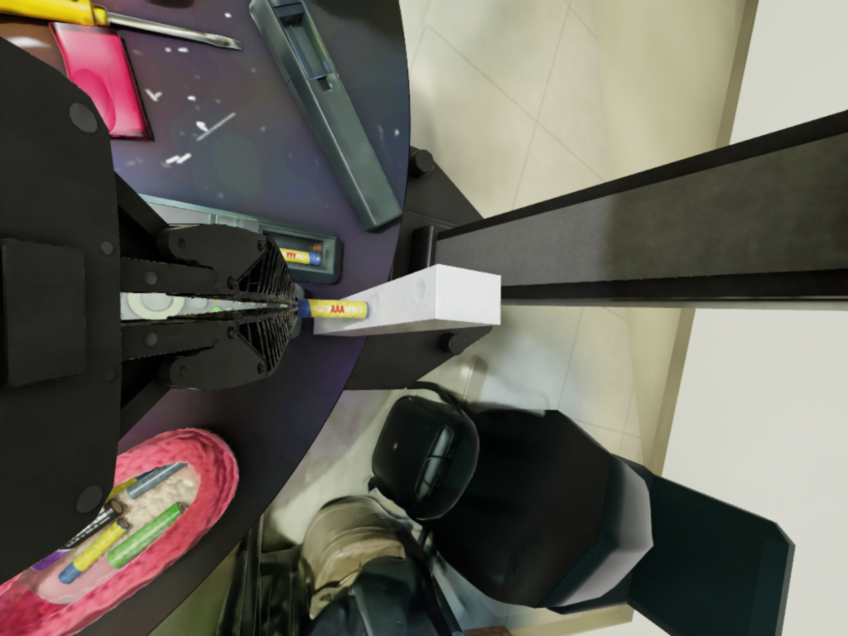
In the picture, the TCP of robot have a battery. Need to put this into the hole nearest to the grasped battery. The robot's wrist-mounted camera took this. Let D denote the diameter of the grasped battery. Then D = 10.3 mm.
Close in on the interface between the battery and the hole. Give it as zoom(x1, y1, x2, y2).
zoom(300, 260, 400, 360)
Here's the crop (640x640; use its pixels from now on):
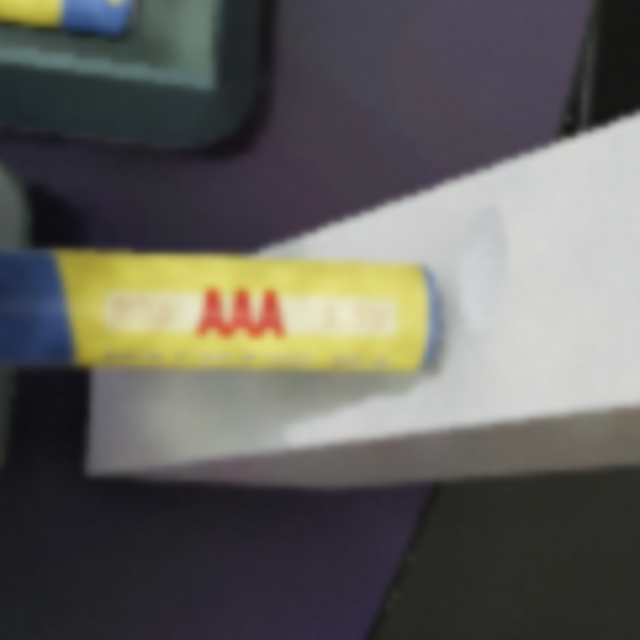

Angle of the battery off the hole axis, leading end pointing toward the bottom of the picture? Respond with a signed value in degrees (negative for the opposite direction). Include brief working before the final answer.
Leading end at [427, 318]
30 mm back along its center line: [100, 309]
If it were straight, that would be at [110, 287]
The difference has a component of 23.6 px toward the bottom of the picture
At about 11.16 px/mm, that's 23.6 / 11.16 = 2.1 mm
Its rear end leans asin(2.1 / 30) = 4° that way, so its leading end points toward the top of the picture
Answer: -4

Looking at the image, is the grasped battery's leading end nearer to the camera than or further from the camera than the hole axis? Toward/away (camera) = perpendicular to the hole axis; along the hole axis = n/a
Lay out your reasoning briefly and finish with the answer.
Leading end at [427, 318], hole at [482, 268]
Gap along the axis ≈ 2.1 mm
Pushed straight in, it lands at [448, 320]
Its miss has a component of 28.9 px further from the camera
Scale that way ≈ 4.09 px/mm
Offset = 28.9 / 4.09 = 7.1 mm
Answer: Further

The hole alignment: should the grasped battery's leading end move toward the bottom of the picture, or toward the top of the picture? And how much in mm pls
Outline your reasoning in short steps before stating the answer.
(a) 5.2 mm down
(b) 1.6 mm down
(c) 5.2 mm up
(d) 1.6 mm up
Leading end at [427, 318], hole at [482, 268]
Gap along the axis ≈ 2.1 mm
Pushed straight in, it lands at [448, 320]
Its miss has a component of 55.1 px toward the bottom of the picture
Scale that way ≈ 10.58 px/mm
Offset = 55.1 / 10.58 = 5.2 mm
Answer: c

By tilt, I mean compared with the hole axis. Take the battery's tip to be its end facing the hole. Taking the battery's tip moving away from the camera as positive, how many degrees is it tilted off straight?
-8°

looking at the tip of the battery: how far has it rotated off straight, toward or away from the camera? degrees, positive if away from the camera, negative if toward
-8°

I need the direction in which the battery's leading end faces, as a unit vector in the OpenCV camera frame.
[0.93, 0.02, 0.38]

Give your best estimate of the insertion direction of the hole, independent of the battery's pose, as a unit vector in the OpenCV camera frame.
[0.86, 0.08, 0.51]

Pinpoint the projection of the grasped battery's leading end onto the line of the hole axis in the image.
[461, 265]

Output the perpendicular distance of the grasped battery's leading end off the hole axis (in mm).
8.8
